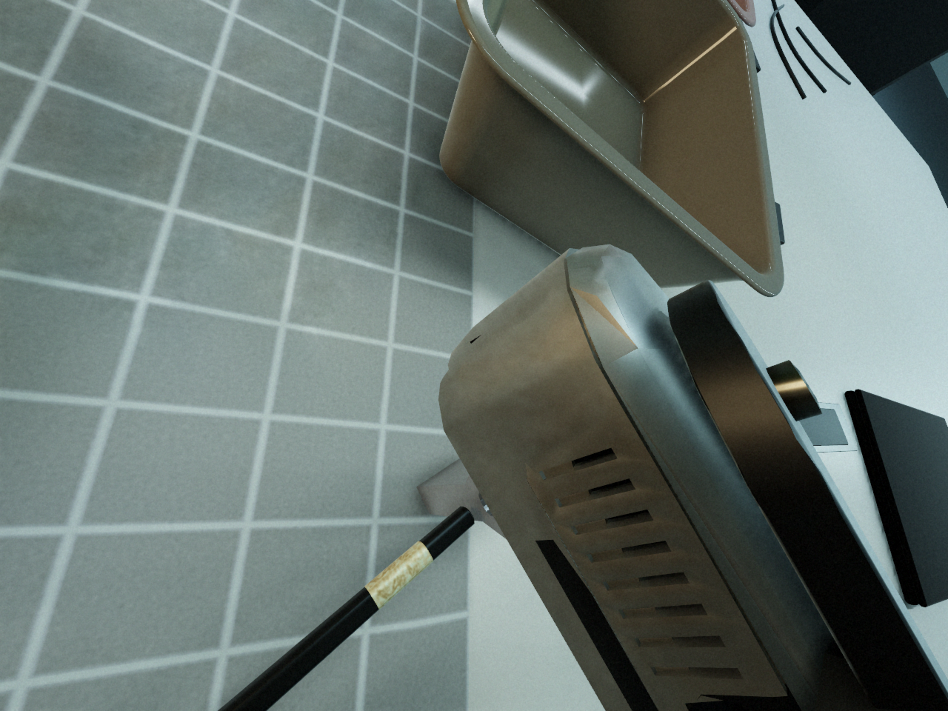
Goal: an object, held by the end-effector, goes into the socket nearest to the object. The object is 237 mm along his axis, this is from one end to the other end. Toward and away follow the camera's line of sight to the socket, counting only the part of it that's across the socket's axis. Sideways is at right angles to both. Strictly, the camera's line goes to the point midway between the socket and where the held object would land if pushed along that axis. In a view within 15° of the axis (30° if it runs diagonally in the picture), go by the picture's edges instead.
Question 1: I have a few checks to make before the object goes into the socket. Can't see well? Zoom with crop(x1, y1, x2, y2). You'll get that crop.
crop(410, 460, 540, 590)
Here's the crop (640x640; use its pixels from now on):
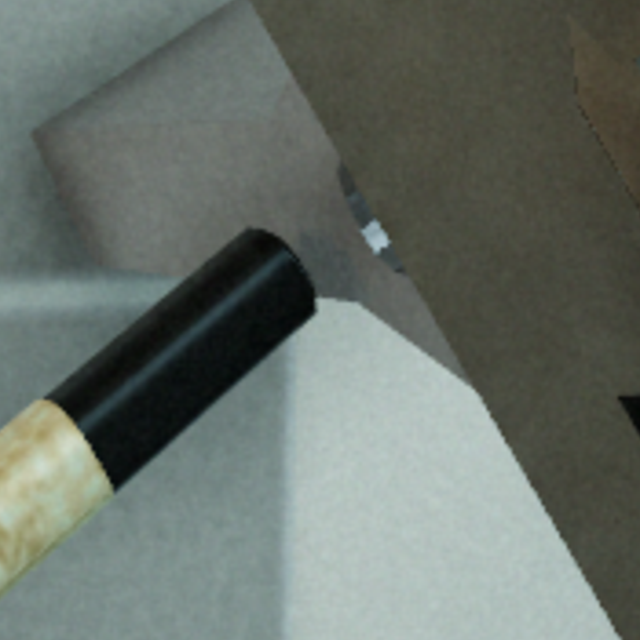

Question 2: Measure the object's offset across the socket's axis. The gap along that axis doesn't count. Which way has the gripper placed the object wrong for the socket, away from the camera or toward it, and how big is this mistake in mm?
Away from the camera, 9.1 mm.

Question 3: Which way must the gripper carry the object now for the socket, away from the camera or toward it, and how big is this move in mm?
Toward the camera, 9.1 mm.

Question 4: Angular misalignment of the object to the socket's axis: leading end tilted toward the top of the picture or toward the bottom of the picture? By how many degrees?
3° up

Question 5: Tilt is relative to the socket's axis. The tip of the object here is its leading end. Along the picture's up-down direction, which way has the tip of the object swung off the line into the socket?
Upward

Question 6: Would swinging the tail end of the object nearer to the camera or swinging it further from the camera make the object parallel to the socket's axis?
nearer

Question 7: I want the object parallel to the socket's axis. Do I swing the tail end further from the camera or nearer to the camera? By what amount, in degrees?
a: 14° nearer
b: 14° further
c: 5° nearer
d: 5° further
c
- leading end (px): x=287, y=264
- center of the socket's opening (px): x=389, y=216
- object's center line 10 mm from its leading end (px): x=179, y=357
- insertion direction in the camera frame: [0.74, -0.35, 0.57]
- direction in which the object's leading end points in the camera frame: [0.73, -0.44, 0.51]
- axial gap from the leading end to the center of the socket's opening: 4.3 mm
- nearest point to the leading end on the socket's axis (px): x=344, y=252
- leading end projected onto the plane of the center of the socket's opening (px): x=330, y=230
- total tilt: 6°
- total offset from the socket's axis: 9.3 mm
